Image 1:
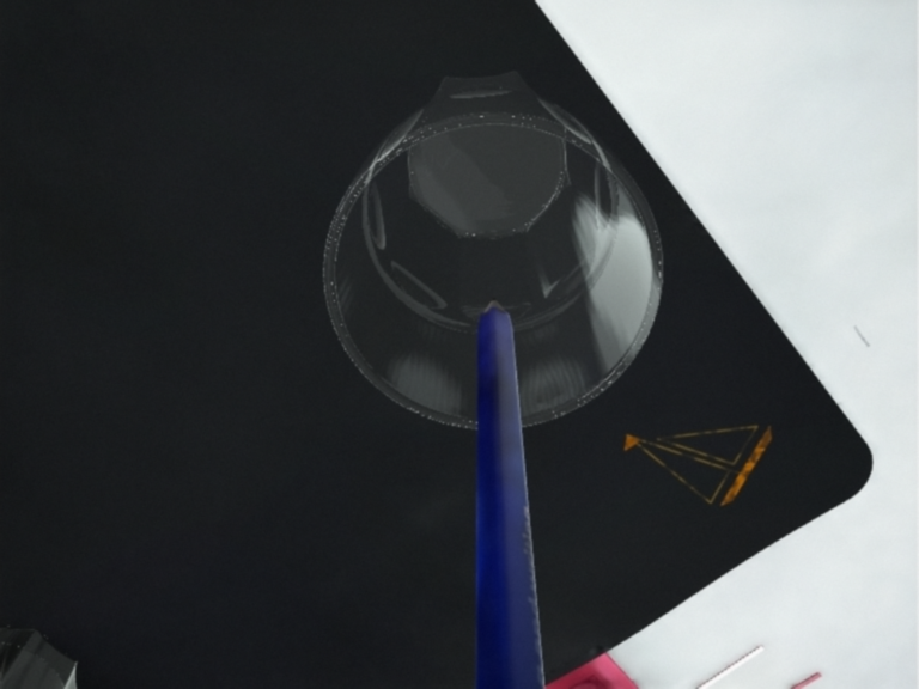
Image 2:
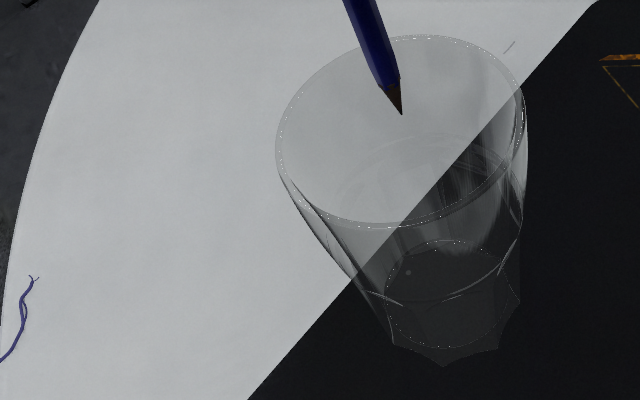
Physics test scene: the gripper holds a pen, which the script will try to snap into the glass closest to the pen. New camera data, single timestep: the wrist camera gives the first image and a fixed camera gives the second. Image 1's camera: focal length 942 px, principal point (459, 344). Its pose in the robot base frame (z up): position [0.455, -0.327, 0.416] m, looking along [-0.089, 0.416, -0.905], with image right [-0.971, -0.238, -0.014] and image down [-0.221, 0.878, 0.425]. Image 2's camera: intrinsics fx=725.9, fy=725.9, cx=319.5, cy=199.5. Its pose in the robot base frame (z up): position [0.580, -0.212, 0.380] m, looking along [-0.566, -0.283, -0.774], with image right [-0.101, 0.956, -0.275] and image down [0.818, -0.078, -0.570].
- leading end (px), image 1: (494, 298)
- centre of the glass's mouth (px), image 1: (492, 284)
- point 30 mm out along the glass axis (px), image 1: (495, 339)
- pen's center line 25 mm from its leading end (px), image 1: (495, 339)
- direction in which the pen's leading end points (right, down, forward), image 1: [0.02, -0.37, 0.93]
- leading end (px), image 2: (401, 114)
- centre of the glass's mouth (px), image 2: (394, 122)
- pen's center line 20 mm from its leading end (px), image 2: (384, 69)
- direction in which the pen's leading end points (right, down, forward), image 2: [0.33, 0.55, 0.77]
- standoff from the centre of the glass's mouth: 2 mm
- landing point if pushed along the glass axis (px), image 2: (402, 118)
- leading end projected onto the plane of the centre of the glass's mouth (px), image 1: (493, 295)

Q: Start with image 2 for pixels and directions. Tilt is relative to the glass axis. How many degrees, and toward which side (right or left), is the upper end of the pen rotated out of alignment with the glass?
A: 3° to the left
